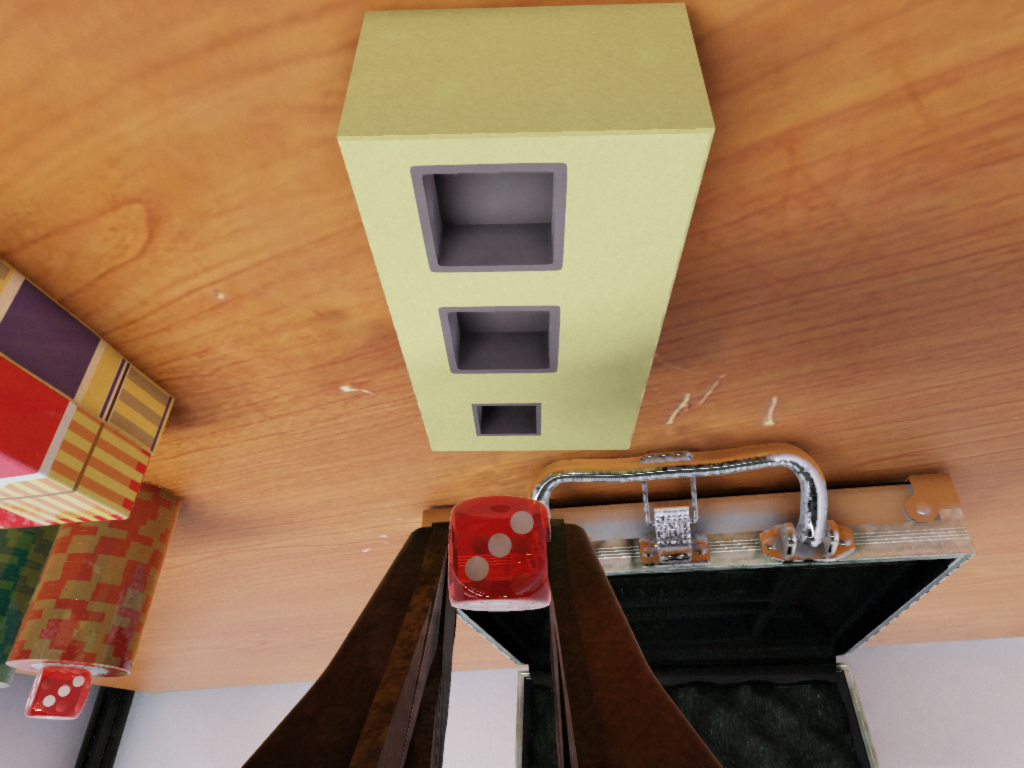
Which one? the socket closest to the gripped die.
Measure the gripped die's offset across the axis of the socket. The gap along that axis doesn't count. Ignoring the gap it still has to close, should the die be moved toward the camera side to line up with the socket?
Yes
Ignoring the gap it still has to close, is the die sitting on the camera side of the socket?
No
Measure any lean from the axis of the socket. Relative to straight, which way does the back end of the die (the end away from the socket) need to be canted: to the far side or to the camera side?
Camera side
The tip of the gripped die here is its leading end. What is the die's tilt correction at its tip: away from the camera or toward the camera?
The tip needs 6.5° away from the camera.
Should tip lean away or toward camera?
away
